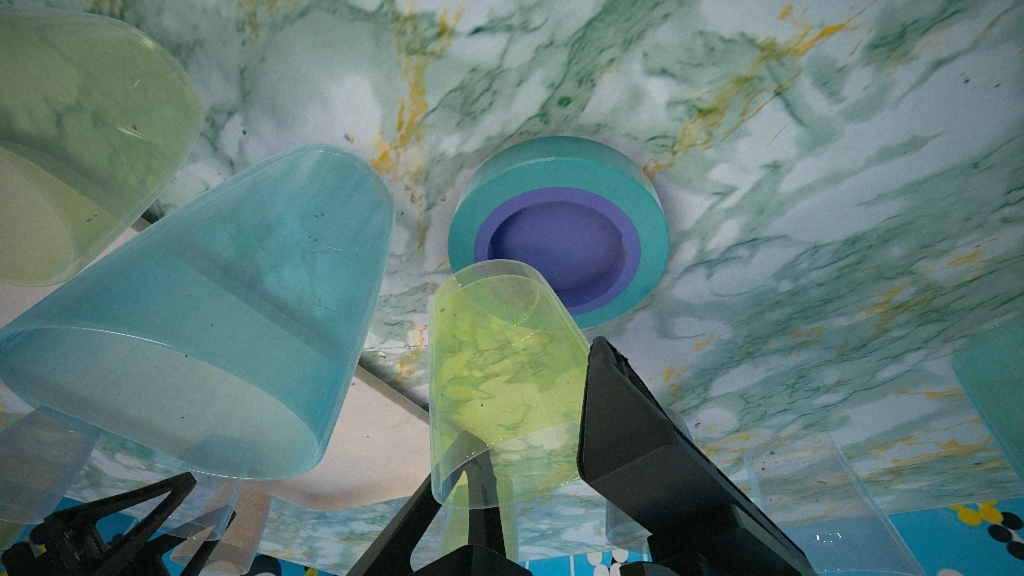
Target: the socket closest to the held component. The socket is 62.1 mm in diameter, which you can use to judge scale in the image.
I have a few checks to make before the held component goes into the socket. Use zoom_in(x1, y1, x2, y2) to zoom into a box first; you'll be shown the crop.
zoom_in(200, 110, 660, 570)
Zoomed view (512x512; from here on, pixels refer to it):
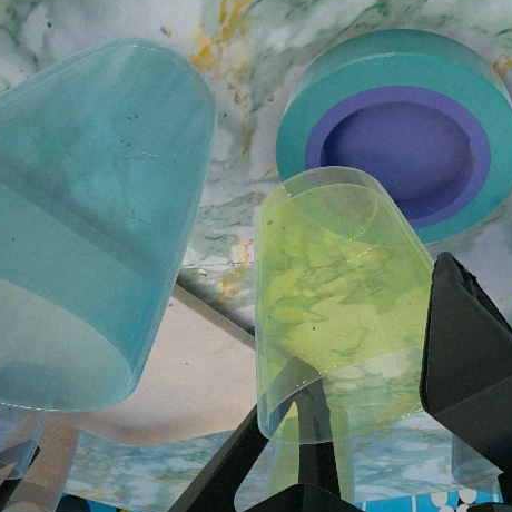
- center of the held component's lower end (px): (321, 211)
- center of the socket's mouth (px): (395, 168)
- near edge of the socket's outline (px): (406, 101)
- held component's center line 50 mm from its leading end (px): (354, 316)
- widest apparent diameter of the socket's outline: 154 px
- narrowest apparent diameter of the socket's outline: 119 px
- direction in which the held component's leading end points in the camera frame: [-0.27, -0.72, 0.64]
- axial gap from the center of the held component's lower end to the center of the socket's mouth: 9 mm
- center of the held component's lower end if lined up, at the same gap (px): (395, 183)
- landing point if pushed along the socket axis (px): (323, 196)
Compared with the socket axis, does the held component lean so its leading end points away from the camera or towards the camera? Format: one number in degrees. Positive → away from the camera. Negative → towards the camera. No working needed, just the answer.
-4.2
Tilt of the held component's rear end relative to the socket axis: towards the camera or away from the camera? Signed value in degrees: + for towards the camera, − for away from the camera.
-4.2
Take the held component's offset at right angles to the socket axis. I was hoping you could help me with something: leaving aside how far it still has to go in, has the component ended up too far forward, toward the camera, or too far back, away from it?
back
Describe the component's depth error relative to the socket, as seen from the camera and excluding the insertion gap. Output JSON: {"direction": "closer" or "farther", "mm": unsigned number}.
{"direction": "farther", "mm": 20}
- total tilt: 20.5°
